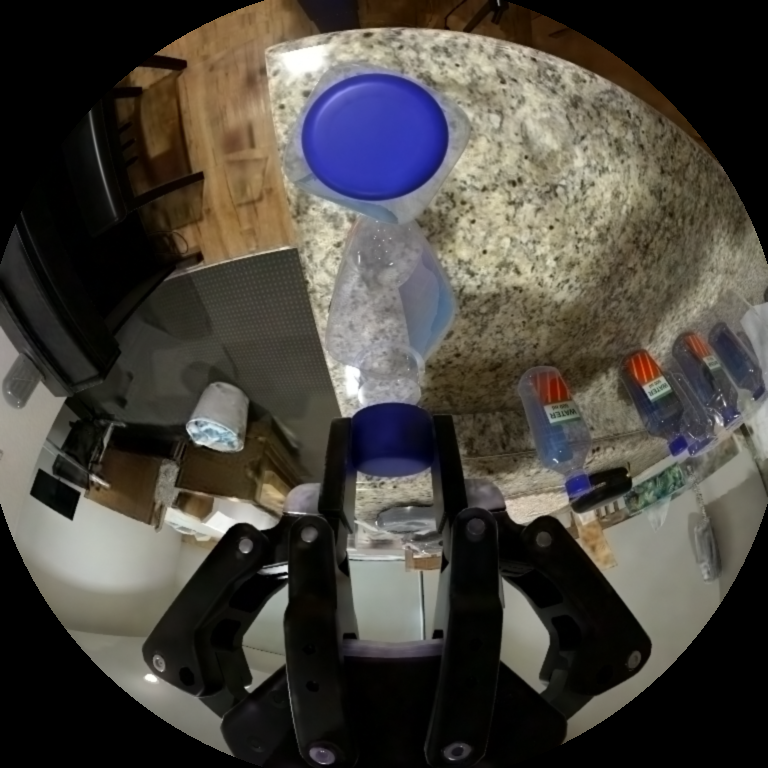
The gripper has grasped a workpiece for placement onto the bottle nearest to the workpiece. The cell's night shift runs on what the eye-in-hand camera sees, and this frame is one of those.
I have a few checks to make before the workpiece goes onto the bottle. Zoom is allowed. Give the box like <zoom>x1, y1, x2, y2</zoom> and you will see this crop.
<zoom>320, 330, 490, 500</zoom>
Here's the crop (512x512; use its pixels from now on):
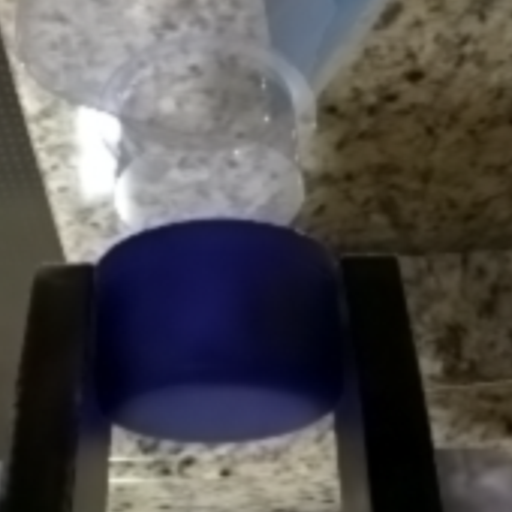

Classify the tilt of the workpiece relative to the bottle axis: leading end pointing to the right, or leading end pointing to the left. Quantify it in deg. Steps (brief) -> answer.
Leading end at [215, 277]
10 mm back along its center line: [217, 351]
If it were straight, that would be at [218, 347]
The difference has a component of 1.1 px to the left
At about 8.34 px/mm, that's 1.1 / 8.34 = 0.1 mm
Its back end leans asin(0.1 / 10) = 1° that way, so its leading end points to the right
=> 1° right

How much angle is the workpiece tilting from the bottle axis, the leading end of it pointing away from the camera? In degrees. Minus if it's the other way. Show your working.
Leading end at [215, 277]
10 mm back along its center line: [217, 351]
If it were straight, that would be at [218, 347]
The difference has a component of 4.4 px further from the camera
At about 3.84 px/mm, that's 4.4 / 3.84 = 1.1 mm
Its back end leans asin(1.1 / 10) = 6° that way, so its leading end points nearer to the camera
=> -6

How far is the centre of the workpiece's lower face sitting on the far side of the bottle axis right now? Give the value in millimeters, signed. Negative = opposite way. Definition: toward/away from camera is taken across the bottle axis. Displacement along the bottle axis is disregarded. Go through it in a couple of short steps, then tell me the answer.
Leading end at [215, 277], bottle at [209, 198]
Gap along the axis ≈ 12.7 mm
Pushed straight on, it lands at [212, 198]
Its miss has a component of 0.2 px further from the camera
Scale that way ≈ 4.56 px/mm
Offset = 0.2 / 4.56 = 0.0 mm
=> 0.0

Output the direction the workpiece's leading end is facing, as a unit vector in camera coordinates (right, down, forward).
[-0.01, -0.83, 0.56]

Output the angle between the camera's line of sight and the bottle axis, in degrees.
52
